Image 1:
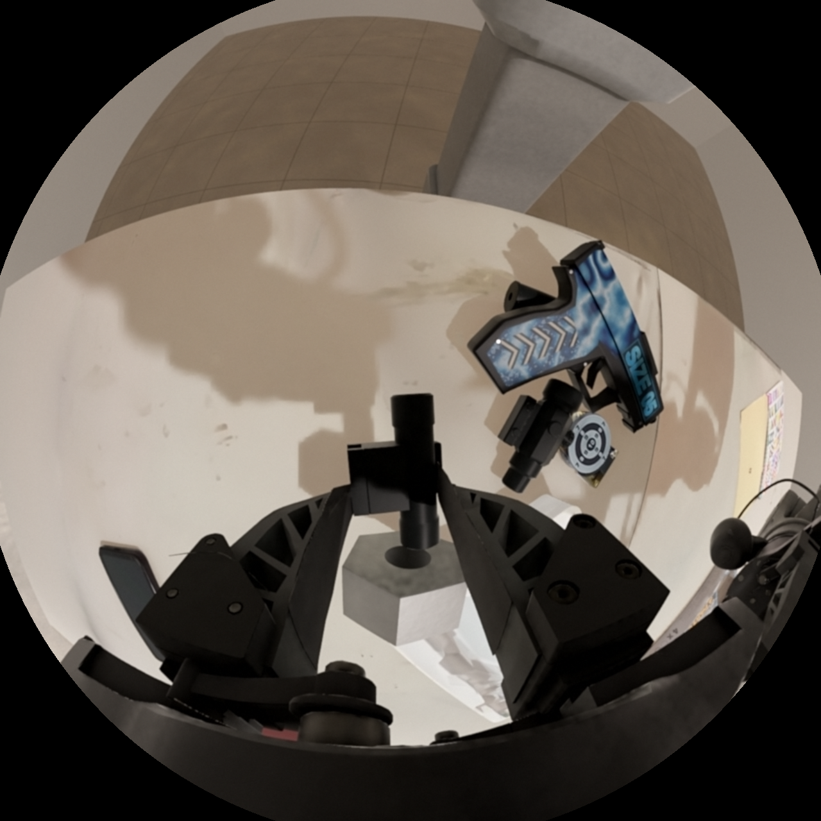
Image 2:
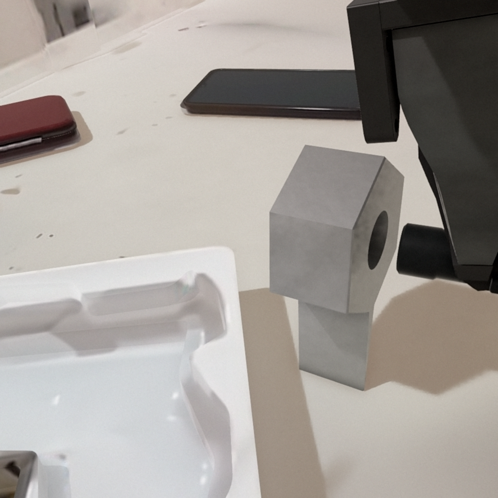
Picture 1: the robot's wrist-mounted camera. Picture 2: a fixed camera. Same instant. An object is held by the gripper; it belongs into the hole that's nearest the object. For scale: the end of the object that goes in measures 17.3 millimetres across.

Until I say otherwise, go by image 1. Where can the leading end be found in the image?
(420, 542)
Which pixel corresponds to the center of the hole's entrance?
(407, 556)
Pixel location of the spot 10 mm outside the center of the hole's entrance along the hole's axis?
(409, 537)
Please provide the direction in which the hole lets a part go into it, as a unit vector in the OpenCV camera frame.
[-0.08, 1.00, 0.06]
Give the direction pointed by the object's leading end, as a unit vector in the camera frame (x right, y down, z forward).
[0.06, 1.00, 0.04]
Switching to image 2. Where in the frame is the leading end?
(400, 248)
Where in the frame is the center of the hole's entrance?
(378, 240)
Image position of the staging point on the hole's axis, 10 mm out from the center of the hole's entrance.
(406, 246)
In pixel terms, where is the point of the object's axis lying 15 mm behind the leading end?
(447, 255)
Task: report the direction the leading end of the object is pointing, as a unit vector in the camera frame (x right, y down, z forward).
[-0.93, -0.16, 0.34]
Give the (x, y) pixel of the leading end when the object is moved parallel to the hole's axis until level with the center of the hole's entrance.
(374, 242)
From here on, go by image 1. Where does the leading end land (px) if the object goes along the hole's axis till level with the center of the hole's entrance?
(418, 559)
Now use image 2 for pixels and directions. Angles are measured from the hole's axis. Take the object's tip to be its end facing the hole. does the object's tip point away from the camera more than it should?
no
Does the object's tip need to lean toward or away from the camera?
It needs to lean away from the camera.
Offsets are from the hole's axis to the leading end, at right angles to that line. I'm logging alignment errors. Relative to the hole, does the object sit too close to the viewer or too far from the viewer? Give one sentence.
It sits too close to the viewer.
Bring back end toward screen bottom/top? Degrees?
Toward screen bottom, 3°
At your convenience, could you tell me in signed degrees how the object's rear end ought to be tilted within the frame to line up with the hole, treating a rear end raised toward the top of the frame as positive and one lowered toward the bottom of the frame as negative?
-3°
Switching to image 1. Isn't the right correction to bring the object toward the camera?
No
